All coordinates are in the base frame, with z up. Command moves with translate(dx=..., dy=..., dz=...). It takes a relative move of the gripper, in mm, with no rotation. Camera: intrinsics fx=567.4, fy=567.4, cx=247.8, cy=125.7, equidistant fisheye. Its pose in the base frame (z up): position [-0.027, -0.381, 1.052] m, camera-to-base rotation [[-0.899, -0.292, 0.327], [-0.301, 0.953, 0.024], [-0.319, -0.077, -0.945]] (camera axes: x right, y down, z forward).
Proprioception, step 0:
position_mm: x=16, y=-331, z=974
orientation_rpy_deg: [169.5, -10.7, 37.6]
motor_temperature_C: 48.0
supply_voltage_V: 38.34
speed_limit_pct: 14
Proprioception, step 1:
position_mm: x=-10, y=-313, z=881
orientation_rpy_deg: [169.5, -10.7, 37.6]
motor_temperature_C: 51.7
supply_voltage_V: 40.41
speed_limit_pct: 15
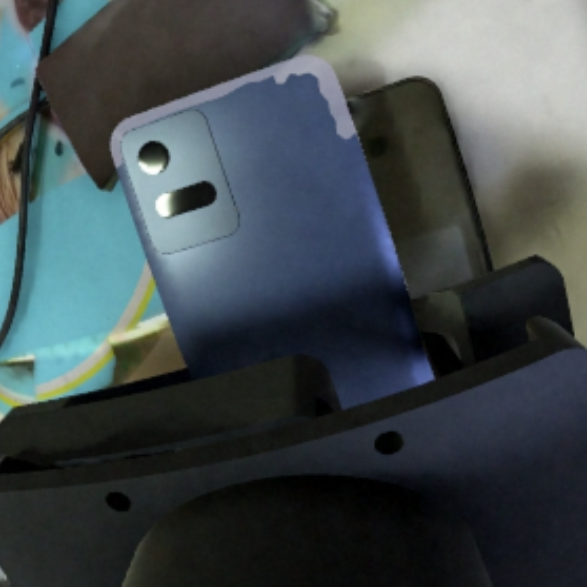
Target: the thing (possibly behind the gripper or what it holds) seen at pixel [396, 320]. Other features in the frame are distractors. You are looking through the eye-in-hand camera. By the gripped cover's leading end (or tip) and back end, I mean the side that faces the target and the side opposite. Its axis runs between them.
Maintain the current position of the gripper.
translate(dx=0, dy=0, dz=0)
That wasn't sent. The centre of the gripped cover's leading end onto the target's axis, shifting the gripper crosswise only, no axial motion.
translate(dx=-26, dy=-7, dz=0)
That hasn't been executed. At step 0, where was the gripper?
x=16, y=-331, z=974
